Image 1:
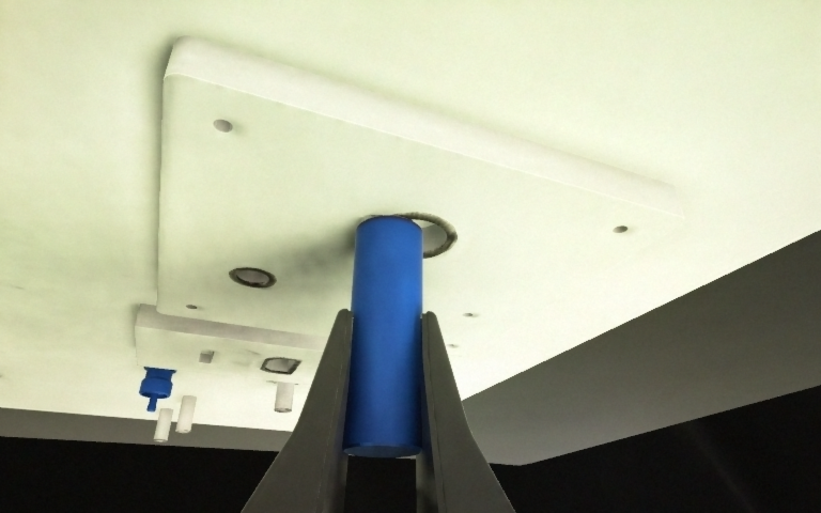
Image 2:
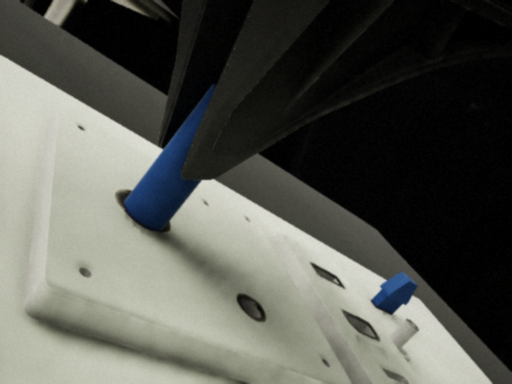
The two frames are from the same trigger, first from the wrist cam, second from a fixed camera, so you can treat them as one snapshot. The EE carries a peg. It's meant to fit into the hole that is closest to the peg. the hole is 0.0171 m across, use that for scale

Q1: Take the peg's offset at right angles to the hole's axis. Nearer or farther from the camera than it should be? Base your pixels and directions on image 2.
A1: nearer
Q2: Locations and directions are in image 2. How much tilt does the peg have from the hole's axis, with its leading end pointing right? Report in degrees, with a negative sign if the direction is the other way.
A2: 0
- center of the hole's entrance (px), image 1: (411, 238)
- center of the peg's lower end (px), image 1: (389, 231)
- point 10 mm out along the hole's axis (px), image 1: (411, 275)
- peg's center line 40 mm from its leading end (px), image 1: (383, 403)
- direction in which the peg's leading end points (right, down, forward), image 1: [0.01, -0.88, 0.47]
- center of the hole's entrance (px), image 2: (144, 210)
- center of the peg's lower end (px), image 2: (143, 216)
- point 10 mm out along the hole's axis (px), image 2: (161, 188)
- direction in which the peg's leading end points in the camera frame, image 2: [-0.62, 0.75, 0.22]
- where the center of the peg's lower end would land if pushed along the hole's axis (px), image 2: (141, 218)
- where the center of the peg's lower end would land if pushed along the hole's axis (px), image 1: (389, 229)
